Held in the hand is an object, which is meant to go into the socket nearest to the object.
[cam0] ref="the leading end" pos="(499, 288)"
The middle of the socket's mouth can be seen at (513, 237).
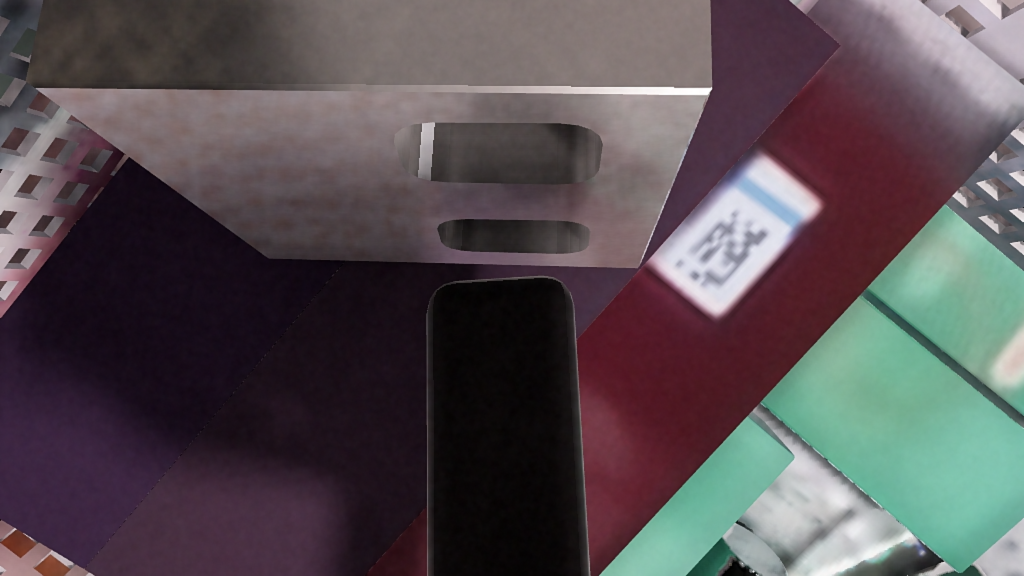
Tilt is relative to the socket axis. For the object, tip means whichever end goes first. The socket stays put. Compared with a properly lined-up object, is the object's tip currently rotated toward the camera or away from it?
The tip is rotated 9° away from the camera.

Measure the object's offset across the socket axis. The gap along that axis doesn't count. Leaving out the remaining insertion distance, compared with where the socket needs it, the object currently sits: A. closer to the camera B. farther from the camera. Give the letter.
B

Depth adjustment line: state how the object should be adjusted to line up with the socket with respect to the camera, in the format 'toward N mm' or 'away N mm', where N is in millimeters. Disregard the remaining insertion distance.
toward 4 mm

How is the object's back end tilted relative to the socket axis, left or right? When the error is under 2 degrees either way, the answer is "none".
Right
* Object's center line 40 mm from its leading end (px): (507, 545)
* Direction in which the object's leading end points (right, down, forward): [-0.04, -0.93, 0.38]
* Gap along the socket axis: 8 mm
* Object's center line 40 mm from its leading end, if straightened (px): (486, 544)
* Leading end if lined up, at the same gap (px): (511, 283)
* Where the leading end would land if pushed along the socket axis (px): (501, 244)
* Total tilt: 10 degrees
